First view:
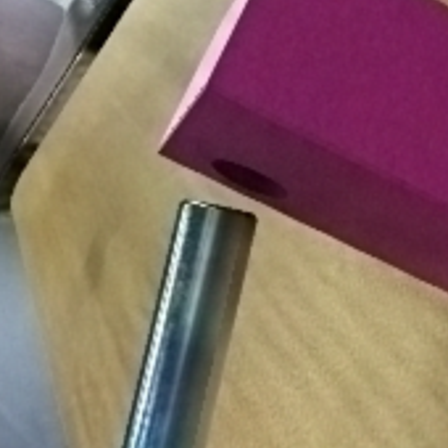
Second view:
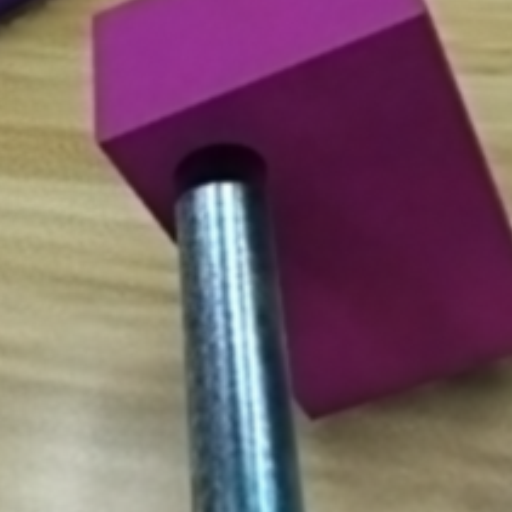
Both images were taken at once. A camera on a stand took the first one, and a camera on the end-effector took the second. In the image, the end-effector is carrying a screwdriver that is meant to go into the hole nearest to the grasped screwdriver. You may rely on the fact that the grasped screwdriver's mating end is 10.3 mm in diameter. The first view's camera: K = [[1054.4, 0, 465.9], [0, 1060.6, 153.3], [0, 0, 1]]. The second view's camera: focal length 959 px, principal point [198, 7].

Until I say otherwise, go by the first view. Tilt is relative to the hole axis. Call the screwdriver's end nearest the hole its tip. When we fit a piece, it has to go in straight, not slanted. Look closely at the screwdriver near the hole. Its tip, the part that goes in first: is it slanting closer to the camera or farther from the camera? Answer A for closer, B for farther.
A

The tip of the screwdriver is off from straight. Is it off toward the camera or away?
toward

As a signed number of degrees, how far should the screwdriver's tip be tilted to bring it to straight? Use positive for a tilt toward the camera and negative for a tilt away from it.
-10°

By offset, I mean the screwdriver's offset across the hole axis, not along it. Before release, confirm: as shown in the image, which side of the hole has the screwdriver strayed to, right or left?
Left

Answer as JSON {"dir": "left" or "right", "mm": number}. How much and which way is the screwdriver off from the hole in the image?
{"dir": "left", "mm": 2.0}

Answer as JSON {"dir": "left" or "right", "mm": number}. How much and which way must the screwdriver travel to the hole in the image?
{"dir": "right", "mm": 2.0}

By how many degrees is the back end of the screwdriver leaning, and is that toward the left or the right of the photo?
12°, toward the right.

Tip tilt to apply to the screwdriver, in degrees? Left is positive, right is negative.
-12°

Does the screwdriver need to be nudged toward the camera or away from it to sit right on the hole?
Away from it
